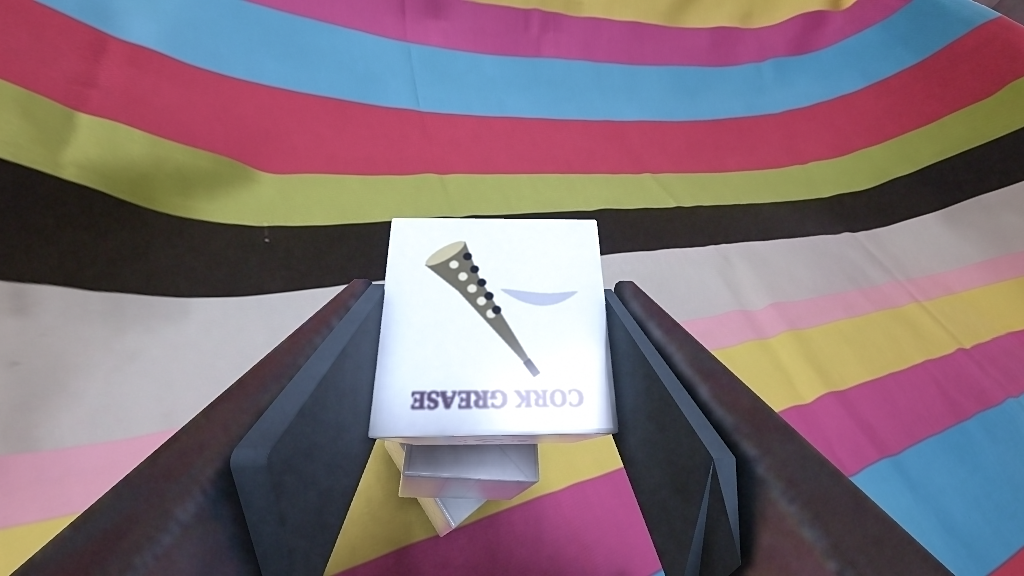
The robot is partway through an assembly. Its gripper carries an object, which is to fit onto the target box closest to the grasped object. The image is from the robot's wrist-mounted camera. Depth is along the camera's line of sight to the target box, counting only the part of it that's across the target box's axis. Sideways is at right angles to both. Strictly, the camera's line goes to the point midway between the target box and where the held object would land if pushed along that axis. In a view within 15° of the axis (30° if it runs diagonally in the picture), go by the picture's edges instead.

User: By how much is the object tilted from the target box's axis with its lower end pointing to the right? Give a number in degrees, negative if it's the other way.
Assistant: 6

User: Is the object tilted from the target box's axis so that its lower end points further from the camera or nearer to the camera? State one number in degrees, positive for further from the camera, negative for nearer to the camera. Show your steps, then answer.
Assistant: Lower end at (494, 364)
30 mm back along its center line: (494, 329)
If it were straight, that would be at (528, 301)
The difference has a component of 36.0 px nearer to the camera
At about 4.07 px/mm, that's 36.0 / 4.07 = 8.8 mm
Its top leans asin(8.8 / 30) = 17° that way, so its lower end points further from the camera
Final answer: 17

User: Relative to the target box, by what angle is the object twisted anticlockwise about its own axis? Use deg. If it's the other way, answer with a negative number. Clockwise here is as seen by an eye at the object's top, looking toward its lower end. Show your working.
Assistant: Across its lower end, its midline runs from (419, 364) to (569, 363)
Matched to the target box, that would run from (419, 361) to (569, 366)
So it's rolled about 2° anticlockwise
Final answer: 2
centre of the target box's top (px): (476, 402)
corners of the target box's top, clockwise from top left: (421, 332), (534, 345), (541, 482), (401, 476)
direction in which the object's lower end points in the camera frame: [-0.04, 0.40, 0.92]
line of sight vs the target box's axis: 23 degrees
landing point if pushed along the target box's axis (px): (474, 401)
